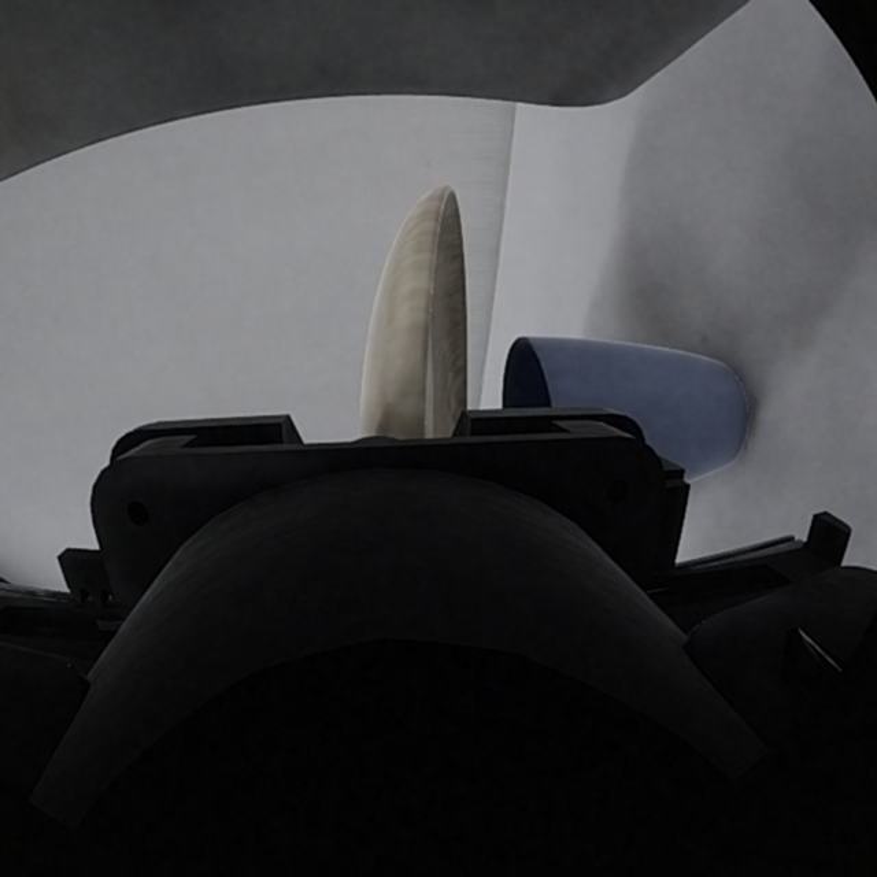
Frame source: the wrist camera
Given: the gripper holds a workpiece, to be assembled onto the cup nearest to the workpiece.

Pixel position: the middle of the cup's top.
(523, 428)
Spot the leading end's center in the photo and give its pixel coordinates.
(456, 433)
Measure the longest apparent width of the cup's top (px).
185 px
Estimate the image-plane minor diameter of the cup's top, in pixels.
53 px
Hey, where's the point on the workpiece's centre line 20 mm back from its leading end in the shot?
(409, 432)
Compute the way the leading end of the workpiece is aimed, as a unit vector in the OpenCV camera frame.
[0.99, 0.03, -0.10]
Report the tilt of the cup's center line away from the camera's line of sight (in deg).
74°
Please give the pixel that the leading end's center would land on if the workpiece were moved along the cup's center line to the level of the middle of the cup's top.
(524, 428)
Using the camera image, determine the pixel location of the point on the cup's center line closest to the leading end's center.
(456, 433)
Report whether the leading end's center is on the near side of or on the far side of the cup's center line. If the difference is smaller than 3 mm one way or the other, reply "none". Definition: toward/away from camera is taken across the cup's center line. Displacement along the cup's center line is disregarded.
none
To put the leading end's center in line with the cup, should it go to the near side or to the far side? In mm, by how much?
far side, 0.2 mm
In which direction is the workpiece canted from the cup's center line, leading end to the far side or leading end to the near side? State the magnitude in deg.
near side, 11°
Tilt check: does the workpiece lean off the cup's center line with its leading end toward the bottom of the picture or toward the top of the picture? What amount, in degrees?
down, 6°
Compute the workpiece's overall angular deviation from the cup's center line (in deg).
13°
